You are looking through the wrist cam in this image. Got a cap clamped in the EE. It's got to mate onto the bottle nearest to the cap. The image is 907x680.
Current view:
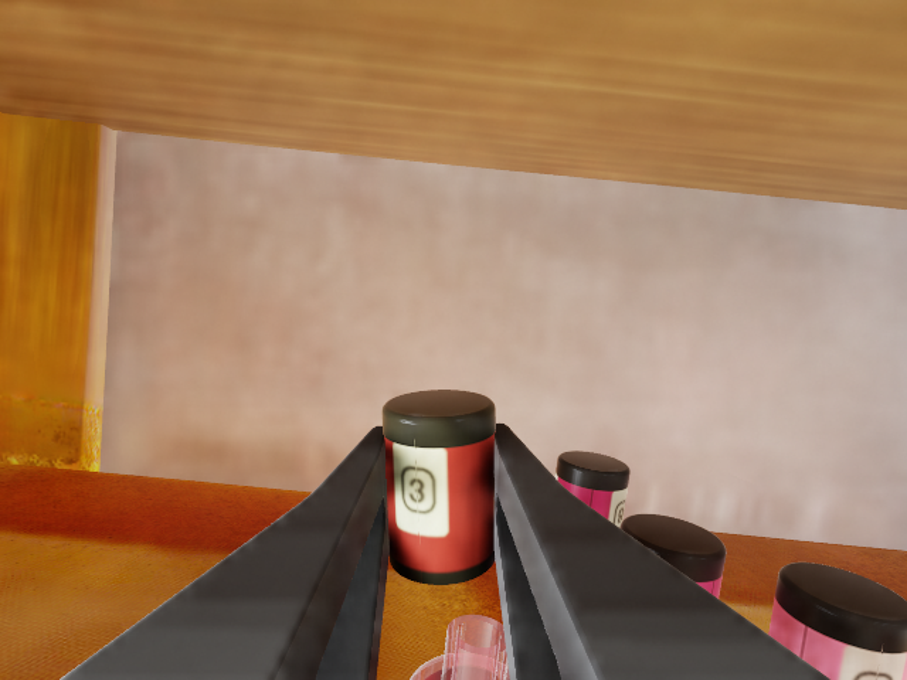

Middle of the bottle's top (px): (478, 633)
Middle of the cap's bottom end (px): (442, 553)
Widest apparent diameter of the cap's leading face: 107 px
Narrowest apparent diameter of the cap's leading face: 57 px
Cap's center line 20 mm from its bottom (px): (440, 460)
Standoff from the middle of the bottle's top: 15.3 mm
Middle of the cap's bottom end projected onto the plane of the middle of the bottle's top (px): (434, 624)
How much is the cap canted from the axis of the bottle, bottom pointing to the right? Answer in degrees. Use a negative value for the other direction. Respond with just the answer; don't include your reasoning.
7
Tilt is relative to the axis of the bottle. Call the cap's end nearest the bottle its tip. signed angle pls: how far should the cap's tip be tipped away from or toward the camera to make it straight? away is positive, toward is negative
-4°
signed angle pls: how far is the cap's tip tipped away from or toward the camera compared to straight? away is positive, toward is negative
+4°
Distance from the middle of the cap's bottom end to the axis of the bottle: 9.2 mm
